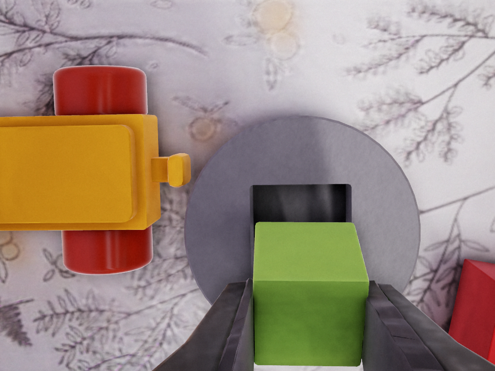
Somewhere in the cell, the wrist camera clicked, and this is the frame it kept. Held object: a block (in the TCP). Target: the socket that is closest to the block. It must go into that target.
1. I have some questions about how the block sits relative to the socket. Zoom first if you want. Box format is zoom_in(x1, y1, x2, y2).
zoom_in(150, 81, 440, 371)
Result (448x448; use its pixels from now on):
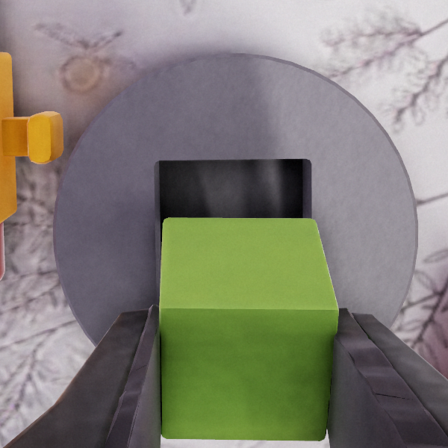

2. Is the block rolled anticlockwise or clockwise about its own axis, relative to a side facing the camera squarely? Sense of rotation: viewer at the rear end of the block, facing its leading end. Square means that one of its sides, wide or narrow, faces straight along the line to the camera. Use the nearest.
clockwise

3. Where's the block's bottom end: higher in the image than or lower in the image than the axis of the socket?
lower

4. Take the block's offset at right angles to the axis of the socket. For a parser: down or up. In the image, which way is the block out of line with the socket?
down

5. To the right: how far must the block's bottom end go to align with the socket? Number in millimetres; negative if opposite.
-0.6

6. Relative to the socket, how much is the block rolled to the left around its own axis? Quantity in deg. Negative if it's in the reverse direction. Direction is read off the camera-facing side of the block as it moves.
-1.5

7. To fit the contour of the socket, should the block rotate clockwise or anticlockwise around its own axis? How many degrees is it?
anticlockwise, 1.5°

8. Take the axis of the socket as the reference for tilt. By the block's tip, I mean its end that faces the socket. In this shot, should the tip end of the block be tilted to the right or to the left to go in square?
It should be tilted to the right.

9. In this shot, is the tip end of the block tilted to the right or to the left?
It's tilted to the left.

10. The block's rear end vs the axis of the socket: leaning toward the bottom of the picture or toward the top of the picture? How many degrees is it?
down, 21.2°

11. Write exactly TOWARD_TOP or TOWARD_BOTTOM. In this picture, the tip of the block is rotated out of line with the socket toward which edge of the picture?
TOWARD_TOP
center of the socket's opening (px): (233, 237)
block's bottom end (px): (236, 278)
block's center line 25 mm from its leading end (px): (246, 378)
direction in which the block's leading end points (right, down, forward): [0.03, -0.46, 0.89]

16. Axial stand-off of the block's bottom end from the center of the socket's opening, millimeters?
Hard to tell when looking along the axis: roughly 0 to 15 mm. A side view would help.
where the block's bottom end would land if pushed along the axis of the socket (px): (235, 271)
